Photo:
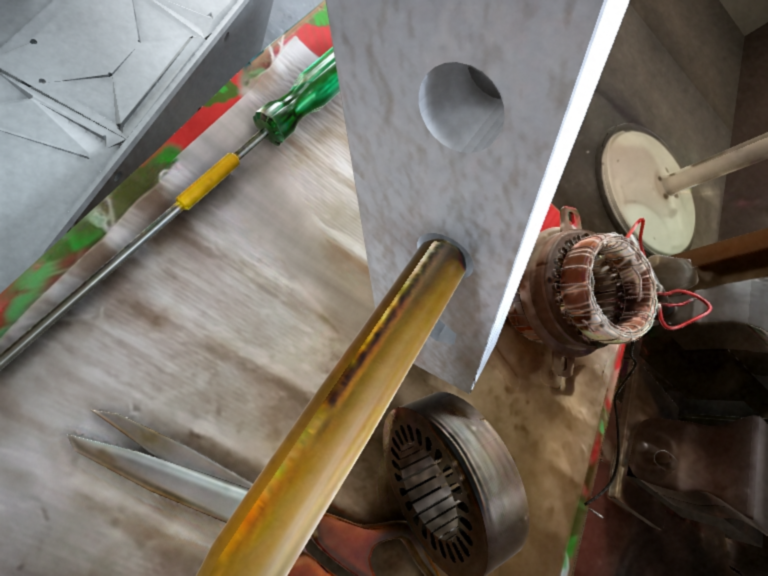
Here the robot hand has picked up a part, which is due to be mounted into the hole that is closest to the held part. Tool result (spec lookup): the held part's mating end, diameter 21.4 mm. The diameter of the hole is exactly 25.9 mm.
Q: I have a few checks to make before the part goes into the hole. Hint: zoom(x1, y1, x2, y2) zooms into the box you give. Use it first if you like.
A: zoom(300, 100, 580, 380)
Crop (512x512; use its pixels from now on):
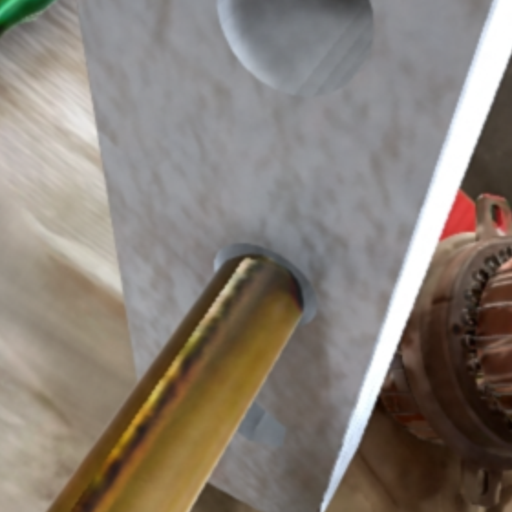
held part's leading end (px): [266, 282]
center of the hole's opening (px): [264, 286]
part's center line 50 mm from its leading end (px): [144, 464]
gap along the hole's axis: 2.3 mm
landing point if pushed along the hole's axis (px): [271, 275]

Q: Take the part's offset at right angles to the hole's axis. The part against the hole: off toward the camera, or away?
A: toward the camera

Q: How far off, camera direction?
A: 5.2 mm too close to the camera.

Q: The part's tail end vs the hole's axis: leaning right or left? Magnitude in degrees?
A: 0 degrees
